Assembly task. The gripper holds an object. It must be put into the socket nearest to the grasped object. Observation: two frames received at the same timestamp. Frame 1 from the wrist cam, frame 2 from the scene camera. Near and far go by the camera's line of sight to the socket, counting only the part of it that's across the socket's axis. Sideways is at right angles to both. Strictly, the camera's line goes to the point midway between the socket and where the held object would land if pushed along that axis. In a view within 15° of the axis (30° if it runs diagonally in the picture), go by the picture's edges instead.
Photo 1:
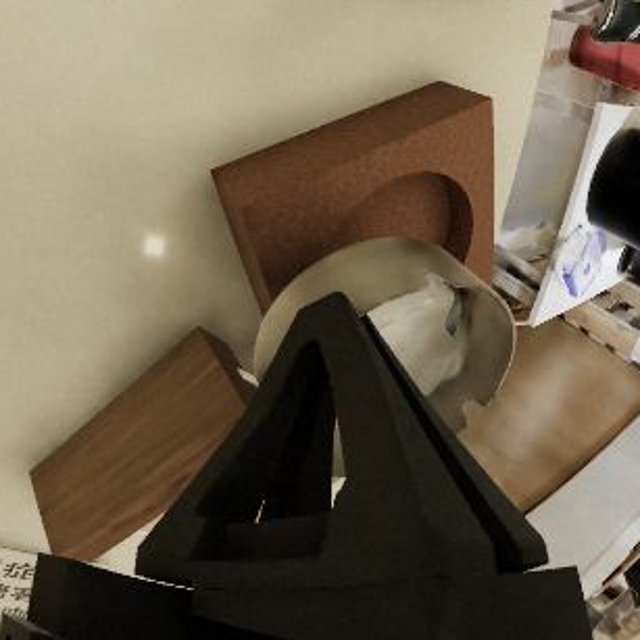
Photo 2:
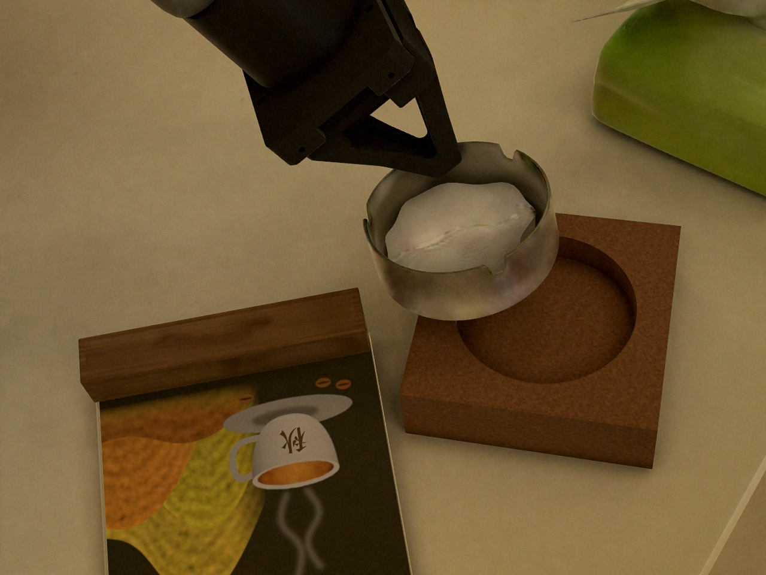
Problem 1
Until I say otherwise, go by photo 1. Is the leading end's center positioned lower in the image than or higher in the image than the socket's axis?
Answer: Lower

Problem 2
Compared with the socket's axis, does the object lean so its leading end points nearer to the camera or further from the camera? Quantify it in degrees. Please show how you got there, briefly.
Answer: If it were straight, the object would be seen about 54° from end-on
It's seen about 46° from end-on
Its rear end leans 54 - 46 = 8° nearer to the camera, so its leading end points further from the camera
Answer: Further, 8°

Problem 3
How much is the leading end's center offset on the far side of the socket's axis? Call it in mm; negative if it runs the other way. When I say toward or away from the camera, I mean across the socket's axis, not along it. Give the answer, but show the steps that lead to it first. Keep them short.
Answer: Photo 1: leading end at (367, 338), socket at (401, 263)
Photo 2: leading end at (467, 253), socket at (544, 306)
Let g be the gap along the axis, d the offset away from photo 1's camera, and s the offset downward in photo 1
s ≈ 29.5 mm
In photo 1 it looks 8.0 mm out along the axis: 0.77 g + 0.63 d - 0.06 s = 8.0
In photo 2 it looks 23.7 mm out along the axis: 0.58 g - 0.78 d - 0.24 s = 23.7
Solving: g = 28.0 mm, d = -18.7 mm
Answer: -18.7
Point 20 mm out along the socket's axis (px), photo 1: (431, 288)
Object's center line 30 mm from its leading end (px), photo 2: (455, 204)
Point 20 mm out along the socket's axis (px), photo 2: (544, 280)
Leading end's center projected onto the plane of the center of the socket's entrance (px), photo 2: (471, 290)
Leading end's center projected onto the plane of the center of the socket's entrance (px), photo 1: (328, 295)

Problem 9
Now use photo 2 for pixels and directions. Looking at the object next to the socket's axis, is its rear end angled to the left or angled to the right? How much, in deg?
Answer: Left, 7°

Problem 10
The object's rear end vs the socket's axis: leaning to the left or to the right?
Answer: Left
